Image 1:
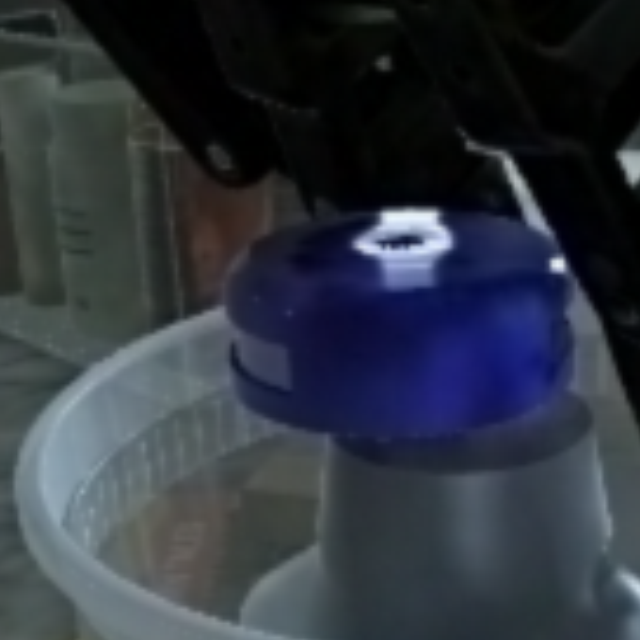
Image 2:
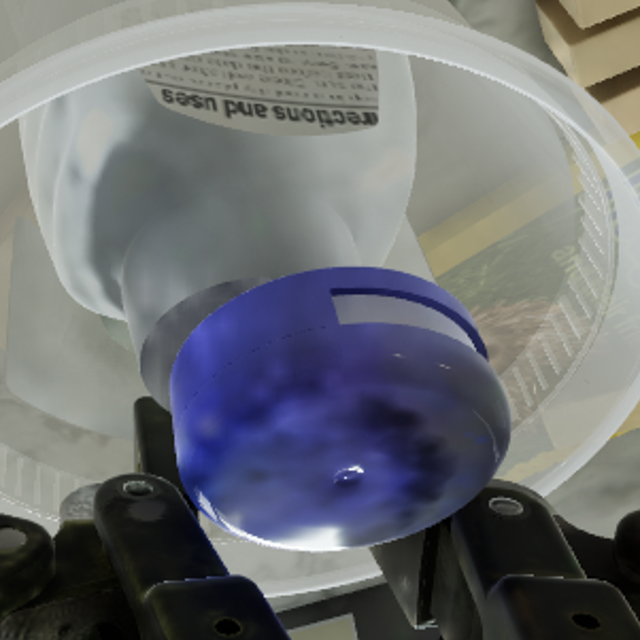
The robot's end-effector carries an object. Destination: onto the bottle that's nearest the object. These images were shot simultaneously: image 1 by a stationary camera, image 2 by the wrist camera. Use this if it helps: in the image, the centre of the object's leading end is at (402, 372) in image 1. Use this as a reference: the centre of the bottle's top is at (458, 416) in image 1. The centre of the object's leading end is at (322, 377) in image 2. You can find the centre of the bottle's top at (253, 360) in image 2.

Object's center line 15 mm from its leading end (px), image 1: (396, 249)
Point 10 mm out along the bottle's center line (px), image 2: (264, 419)
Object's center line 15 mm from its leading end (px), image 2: (347, 472)
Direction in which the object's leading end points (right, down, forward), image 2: [-0.03, -0.68, 0.73]
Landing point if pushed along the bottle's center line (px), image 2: (317, 358)
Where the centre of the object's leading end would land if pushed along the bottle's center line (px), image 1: (403, 399)
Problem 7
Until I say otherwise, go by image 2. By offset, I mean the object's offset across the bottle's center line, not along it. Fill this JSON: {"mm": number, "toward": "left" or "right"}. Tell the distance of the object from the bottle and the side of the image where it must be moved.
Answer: {"mm": 8.3, "toward": "left"}
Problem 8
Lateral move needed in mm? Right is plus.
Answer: -8.3 mm
